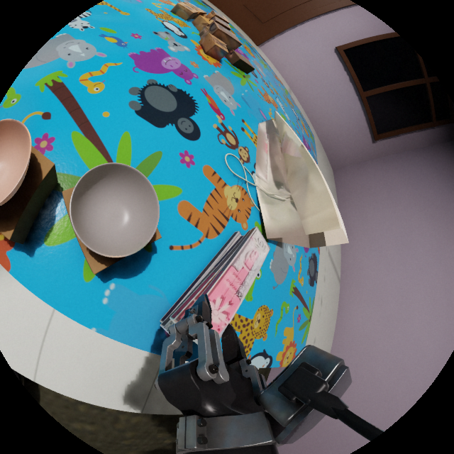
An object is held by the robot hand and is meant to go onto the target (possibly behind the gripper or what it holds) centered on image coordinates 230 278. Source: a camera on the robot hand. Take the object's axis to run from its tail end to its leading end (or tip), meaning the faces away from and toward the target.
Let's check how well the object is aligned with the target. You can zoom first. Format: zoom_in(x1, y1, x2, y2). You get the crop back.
zoom_in(90, 180, 310, 400)
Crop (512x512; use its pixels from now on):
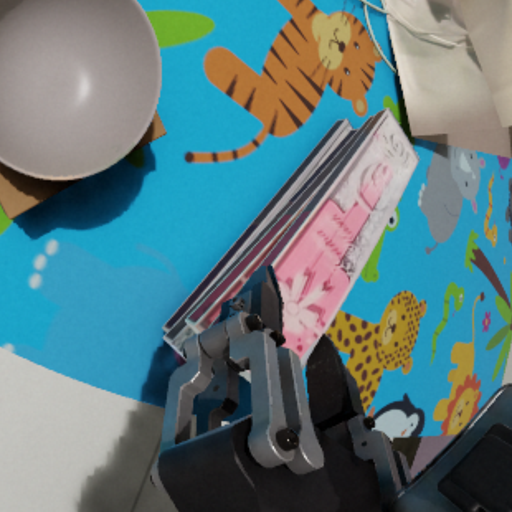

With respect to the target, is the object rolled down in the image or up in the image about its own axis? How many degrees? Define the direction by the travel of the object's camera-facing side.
up, 1°

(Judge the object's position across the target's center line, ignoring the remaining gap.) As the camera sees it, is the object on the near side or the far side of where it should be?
the near side

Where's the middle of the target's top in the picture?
(327, 228)

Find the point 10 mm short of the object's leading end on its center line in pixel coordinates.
(347, 225)

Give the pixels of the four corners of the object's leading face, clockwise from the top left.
(376, 112), (407, 162), (266, 397), (199, 336)

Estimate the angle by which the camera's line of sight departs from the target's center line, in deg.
47°

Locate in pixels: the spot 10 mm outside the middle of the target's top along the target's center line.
(339, 229)

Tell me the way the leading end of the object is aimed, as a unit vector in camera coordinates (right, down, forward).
[-0.70, 0.33, 0.63]

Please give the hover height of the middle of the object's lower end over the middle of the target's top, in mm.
15 mm

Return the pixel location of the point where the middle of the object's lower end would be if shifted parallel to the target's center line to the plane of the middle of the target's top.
(316, 227)

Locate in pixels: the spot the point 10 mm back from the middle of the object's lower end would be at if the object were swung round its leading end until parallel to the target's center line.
(347, 228)
